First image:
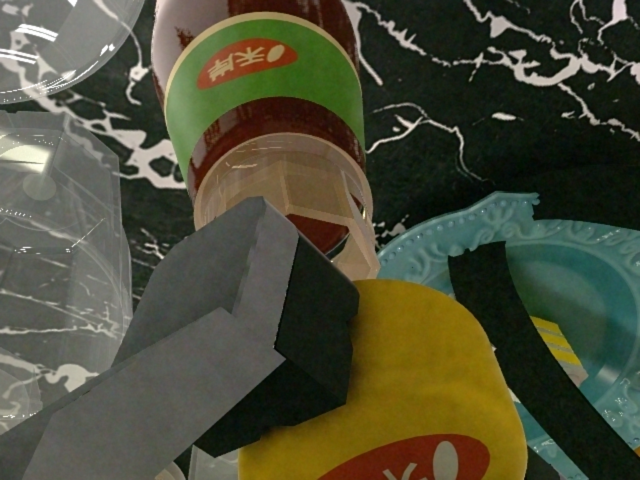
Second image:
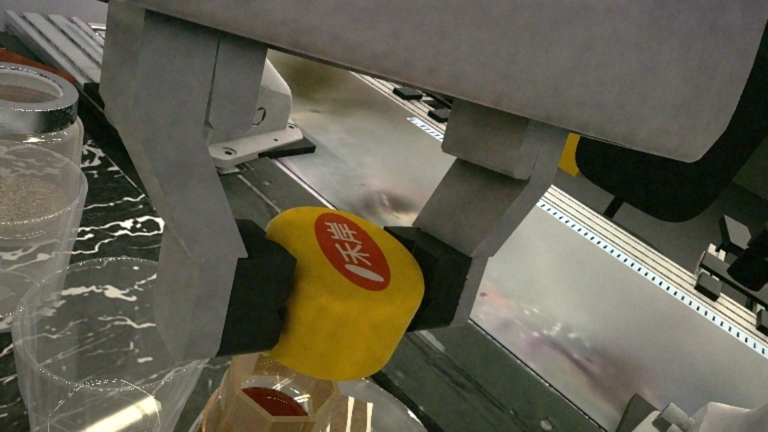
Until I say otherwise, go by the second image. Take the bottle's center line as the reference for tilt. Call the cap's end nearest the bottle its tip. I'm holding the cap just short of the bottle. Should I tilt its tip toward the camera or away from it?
Away from the camera.
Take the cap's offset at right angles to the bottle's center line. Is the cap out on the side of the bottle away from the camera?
No
